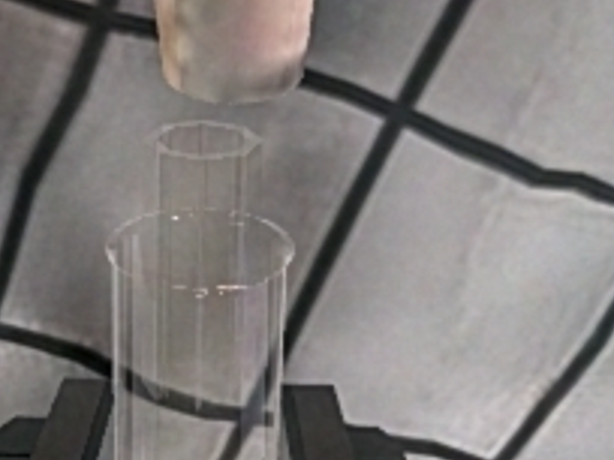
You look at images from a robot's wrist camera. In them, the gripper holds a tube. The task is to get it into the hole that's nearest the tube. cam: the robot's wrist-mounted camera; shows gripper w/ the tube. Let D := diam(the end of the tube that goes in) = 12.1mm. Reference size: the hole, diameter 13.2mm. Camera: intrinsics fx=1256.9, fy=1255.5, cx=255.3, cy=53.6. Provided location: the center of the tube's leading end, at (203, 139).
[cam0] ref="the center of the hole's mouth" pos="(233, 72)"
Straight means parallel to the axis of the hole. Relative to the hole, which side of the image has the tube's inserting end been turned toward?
Right
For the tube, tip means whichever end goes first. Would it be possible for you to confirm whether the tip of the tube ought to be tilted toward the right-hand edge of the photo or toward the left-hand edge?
It ought to be tilted toward the left-hand edge.
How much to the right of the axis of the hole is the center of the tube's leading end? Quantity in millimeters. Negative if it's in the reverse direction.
-3.3
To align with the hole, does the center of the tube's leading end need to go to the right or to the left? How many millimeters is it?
Right, 3.3 mm
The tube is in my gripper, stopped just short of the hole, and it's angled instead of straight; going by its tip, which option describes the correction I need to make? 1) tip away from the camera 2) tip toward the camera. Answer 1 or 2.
2
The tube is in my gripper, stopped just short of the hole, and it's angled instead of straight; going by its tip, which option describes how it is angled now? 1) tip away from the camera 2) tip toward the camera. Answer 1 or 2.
1
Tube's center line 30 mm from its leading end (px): (197, 385)
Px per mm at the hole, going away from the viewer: 4.2
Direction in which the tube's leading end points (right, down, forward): [0.03, -0.96, -0.27]
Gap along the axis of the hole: 8.2 mm
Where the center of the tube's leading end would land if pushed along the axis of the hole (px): (202, 71)
